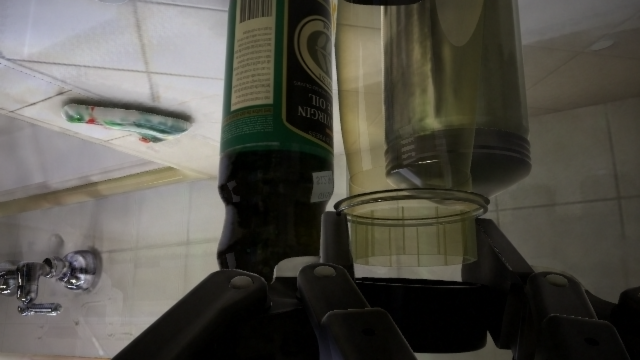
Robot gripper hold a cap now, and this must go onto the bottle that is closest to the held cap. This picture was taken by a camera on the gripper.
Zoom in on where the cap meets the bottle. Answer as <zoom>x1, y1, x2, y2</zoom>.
<zoom>280, 110, 530, 360</zoom>
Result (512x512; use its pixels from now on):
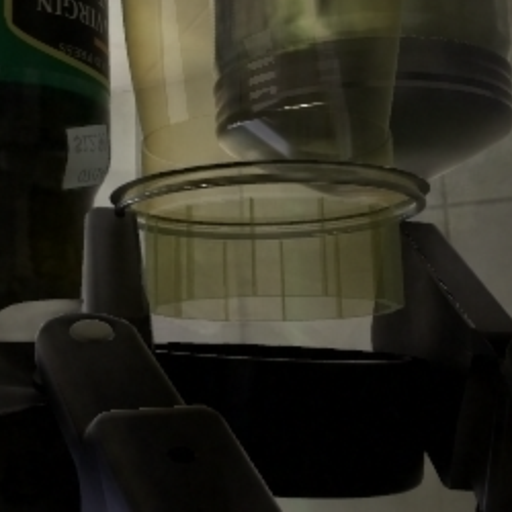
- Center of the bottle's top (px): (270, 310)
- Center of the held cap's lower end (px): (271, 350)
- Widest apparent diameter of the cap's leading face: 307 px
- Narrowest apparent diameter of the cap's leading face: 16 px
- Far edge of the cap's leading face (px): (272, 343)
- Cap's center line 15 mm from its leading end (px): (269, 464)
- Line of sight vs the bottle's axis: 84°
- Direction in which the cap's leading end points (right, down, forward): [0.04, -0.99, 0.12]
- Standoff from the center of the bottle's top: 5 mm
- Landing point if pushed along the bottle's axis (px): (270, 310)
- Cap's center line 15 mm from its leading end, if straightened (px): (276, 465)
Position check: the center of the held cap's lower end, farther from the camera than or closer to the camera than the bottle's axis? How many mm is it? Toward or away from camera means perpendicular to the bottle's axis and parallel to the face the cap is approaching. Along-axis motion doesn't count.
Hard to tell from this view: somewhere between 8 mm closer and 4 mm farther. I'd look again from closer, or from another side.
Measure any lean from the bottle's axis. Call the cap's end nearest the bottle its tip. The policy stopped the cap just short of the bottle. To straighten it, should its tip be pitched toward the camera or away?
Its tip should be pitched away from the camera.
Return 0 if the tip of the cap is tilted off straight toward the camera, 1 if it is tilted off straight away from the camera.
0
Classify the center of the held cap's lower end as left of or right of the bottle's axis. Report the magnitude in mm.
0 mm
